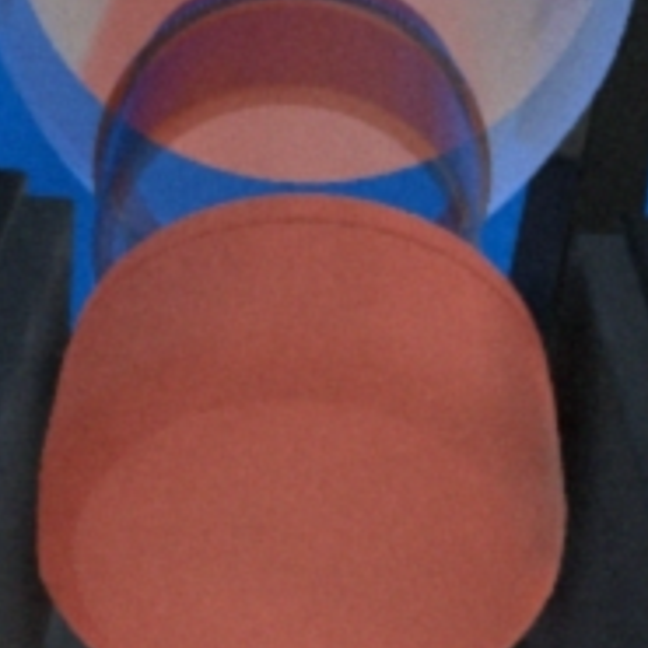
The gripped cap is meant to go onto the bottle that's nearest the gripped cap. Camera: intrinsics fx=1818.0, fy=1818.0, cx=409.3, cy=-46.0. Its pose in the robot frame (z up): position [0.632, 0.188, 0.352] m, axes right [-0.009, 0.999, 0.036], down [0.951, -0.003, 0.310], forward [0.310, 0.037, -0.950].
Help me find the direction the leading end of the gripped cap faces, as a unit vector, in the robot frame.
[-0.20, 0.02, -0.98]

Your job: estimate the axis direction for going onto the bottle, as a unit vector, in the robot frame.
[0.00, 0.00, -1.00]

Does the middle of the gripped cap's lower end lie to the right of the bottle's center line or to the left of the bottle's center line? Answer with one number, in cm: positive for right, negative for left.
0.17

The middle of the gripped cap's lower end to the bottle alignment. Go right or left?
left

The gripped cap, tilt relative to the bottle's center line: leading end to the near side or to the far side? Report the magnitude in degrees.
near side, 11°

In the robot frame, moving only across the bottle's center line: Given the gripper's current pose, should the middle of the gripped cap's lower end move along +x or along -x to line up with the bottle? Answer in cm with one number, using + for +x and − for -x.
-0.45

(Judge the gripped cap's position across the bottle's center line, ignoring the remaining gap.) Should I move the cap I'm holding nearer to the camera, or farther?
I should move it nearer.

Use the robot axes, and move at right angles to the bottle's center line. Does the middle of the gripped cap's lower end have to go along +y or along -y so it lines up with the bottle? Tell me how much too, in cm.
-y, 0.14 cm
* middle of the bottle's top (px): (286, 266)
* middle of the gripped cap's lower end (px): (308, 378)
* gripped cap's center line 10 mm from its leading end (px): (301, 499)
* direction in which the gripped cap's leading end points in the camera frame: [-0.01, -0.49, 0.87]
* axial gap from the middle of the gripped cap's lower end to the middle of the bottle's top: 0.61 cm
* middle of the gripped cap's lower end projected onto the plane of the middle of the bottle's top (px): (309, 328)
